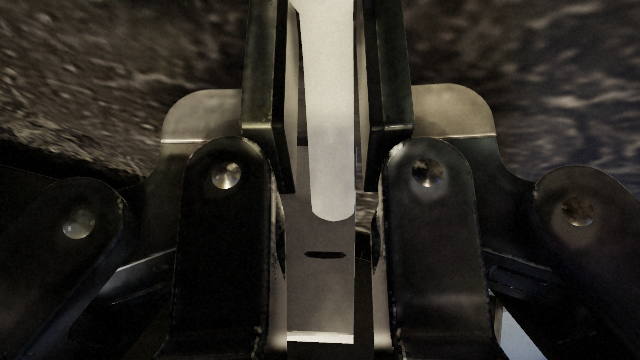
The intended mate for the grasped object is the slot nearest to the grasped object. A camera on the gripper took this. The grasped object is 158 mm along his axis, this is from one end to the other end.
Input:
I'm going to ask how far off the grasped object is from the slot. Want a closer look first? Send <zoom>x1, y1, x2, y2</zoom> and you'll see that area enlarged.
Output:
<zoom>260, 140, 430, 310</zoom>
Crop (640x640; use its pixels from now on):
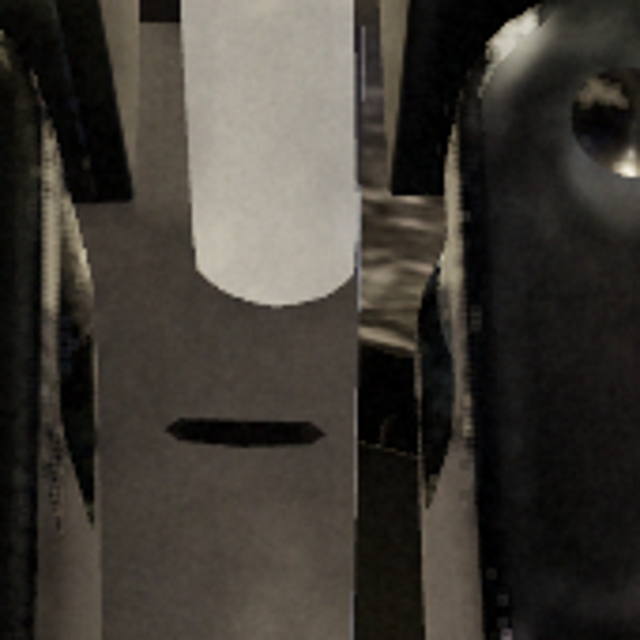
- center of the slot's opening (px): x=244, y=433
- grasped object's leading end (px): x=278, y=297
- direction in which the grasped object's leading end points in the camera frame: [0.06, 0.52, 0.85]
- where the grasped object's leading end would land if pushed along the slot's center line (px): x=289, y=400

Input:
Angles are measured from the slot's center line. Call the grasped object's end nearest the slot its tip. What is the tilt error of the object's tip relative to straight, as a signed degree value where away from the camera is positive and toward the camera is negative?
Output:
-8°

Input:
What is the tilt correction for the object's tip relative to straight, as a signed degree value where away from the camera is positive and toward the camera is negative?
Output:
+8°

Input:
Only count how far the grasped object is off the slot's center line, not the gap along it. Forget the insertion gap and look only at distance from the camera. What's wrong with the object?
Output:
Too far from the camera.

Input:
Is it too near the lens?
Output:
No
